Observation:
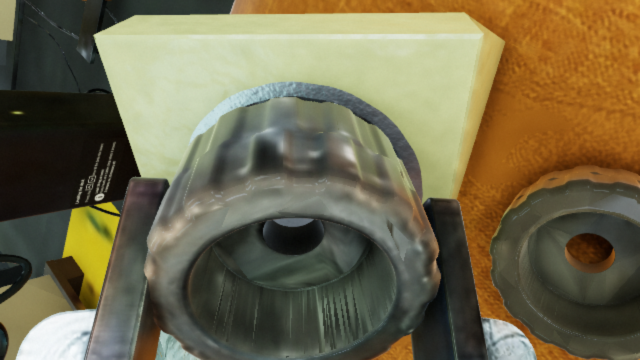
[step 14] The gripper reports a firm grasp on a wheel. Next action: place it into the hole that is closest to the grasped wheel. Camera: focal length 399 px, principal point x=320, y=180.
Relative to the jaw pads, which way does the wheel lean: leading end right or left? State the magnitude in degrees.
1 degree right
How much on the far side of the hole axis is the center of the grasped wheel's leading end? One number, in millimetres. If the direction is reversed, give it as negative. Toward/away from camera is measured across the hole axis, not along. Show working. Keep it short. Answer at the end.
Leading end at x=293, y=205, hole at x=300, y=196
Gap along the axis ≈ 15.1 mm
Pushed straight in, it lands at x=301, y=173
Its miss has a component of 22.4 px towards the camera
Scale that way ≈ 2.71 px/mm
Offset = 22.4 / 2.71 = 8.3 mm
=> -8.3
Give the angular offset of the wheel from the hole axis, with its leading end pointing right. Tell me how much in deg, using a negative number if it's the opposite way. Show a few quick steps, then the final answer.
Leading end at x=293, y=205
30 mm back along its center line: x=294, y=297
If it were straight, that would be at x=270, y=297
The difference has a component of 23.2 px right
At about 5.03 px/mm, that's 23.2 / 5.03 = 4.6 mm
Its tail end leans asin(4.6 / 30) = 9° that way, so its leading end points left
=> -9
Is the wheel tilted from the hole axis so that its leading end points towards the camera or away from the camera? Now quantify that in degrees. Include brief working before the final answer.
Leading end at x=293, y=205
30 mm back along its center line: x=294, y=297
If it were straight, that would be at x=270, y=297
The difference has a component of 4.2 px towards the camera
At about 3.24 px/mm, that's 4.2 / 3.24 = 1.3 mm
Its tail end leans asin(1.3 / 30) = 2° that way, so its leading end points away from the camera
=> 2 degrees away
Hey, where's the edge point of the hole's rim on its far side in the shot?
x=283, y=266
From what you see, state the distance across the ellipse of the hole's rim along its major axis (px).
213
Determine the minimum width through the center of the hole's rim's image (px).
170
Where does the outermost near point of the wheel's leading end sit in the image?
x=317, y=98
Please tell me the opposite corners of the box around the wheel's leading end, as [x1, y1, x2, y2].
[174, 96, 406, 283]
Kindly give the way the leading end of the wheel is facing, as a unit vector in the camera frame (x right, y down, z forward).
[-0.06, -0.56, 0.83]
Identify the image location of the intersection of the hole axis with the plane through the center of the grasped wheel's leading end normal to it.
x=293, y=229
